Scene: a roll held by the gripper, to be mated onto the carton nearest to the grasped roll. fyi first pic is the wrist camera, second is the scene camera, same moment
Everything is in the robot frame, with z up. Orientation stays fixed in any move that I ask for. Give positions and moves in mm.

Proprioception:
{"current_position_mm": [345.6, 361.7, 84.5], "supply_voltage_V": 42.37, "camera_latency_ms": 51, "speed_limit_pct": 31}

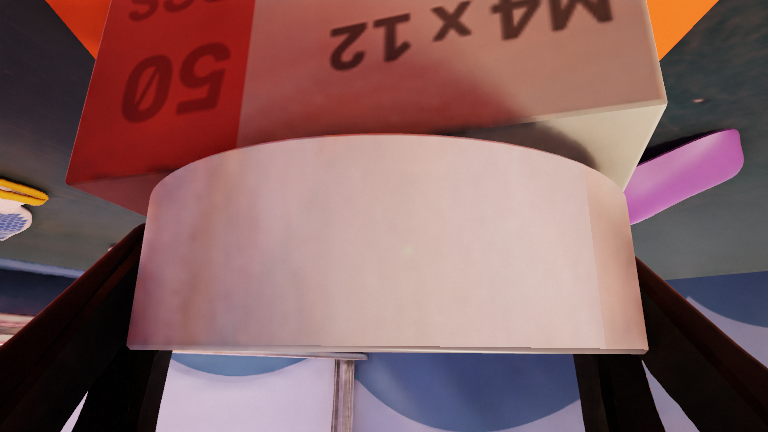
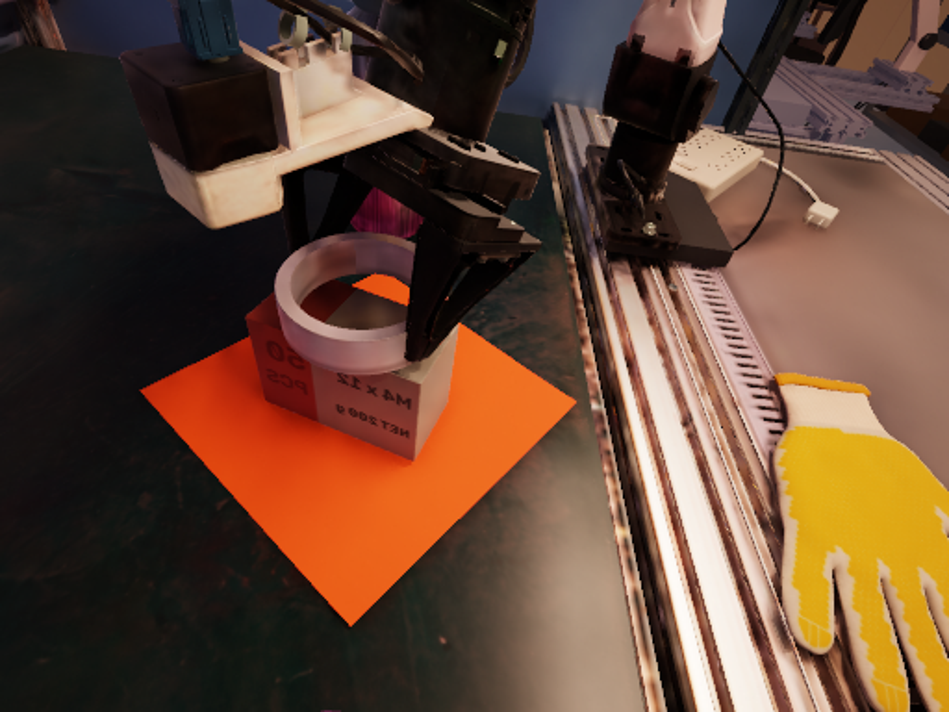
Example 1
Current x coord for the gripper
345.6
